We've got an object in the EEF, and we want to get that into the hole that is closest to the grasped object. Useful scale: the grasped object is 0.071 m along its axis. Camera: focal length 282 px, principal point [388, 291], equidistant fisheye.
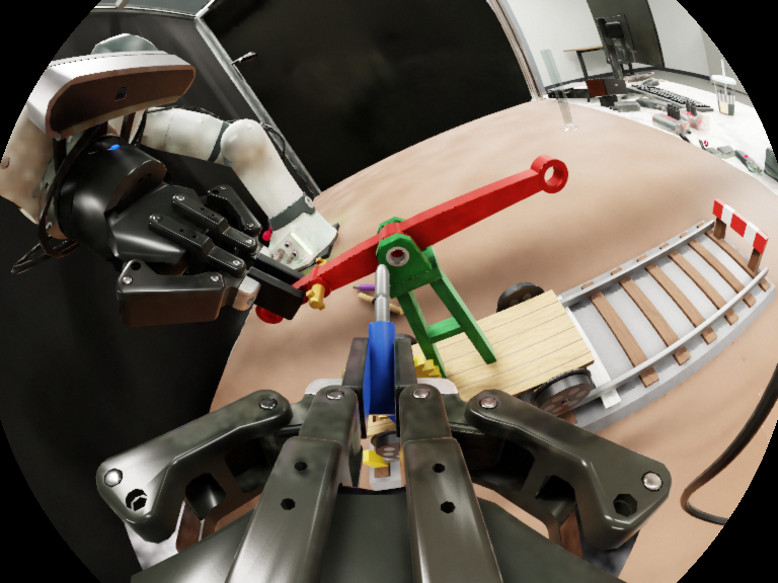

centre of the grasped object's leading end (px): [382, 266]
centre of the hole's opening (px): [397, 256]
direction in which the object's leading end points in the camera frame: [-0.01, -0.89, 0.46]
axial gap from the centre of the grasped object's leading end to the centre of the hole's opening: 4.6 mm
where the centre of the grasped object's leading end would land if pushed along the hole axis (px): [382, 261]
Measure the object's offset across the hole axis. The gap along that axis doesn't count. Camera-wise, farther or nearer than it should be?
Farther
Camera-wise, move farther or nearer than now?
Nearer
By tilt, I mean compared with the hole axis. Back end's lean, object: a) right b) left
b
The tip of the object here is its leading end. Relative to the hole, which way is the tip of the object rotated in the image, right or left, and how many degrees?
Right, 2.5 degrees
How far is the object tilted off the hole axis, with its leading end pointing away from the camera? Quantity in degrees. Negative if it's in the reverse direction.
-22.9
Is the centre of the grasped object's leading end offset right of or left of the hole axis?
left
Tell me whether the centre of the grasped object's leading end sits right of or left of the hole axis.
left
